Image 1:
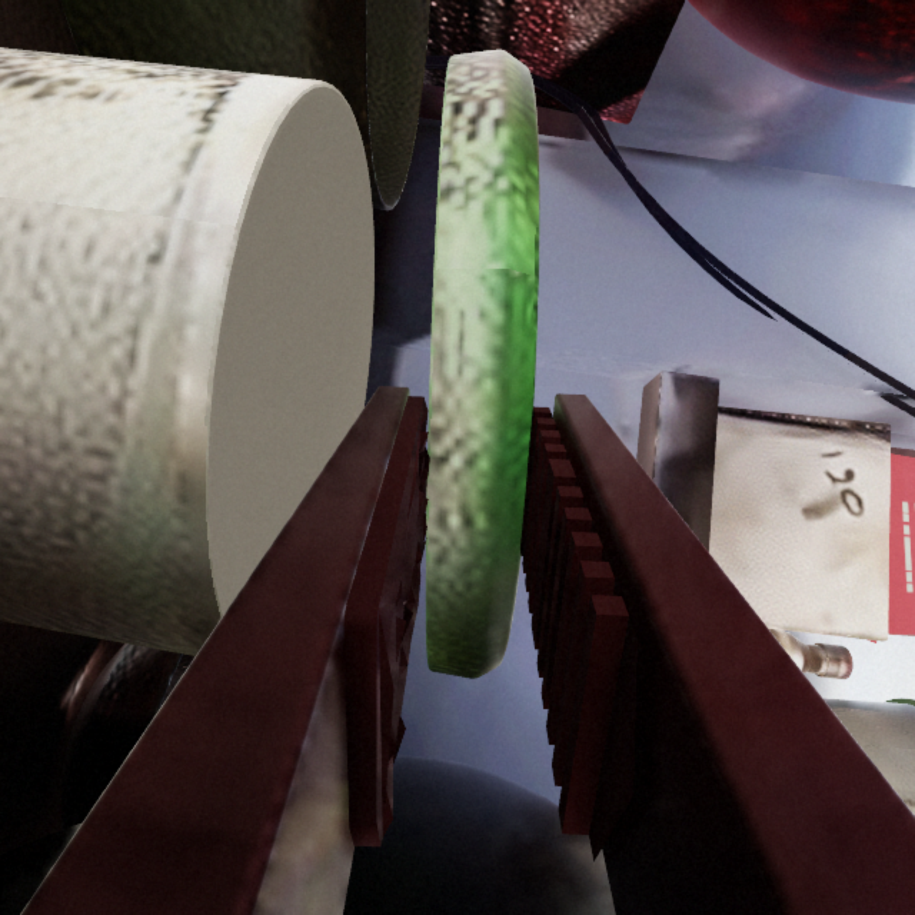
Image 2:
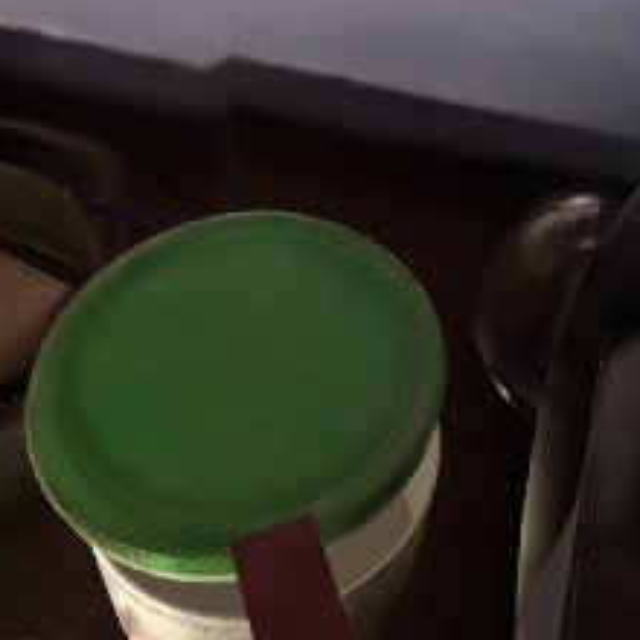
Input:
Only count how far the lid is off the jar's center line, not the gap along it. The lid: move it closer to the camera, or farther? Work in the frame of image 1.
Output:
Closer
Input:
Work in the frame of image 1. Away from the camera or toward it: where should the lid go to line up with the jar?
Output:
Toward it
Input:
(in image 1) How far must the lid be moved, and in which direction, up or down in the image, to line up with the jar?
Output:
5.2 mm down
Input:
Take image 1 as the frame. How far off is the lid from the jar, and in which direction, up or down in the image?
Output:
5.2 mm up
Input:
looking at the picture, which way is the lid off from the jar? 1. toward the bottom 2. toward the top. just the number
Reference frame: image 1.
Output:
2
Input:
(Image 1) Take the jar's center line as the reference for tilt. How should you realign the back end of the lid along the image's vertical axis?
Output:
Tilt it down
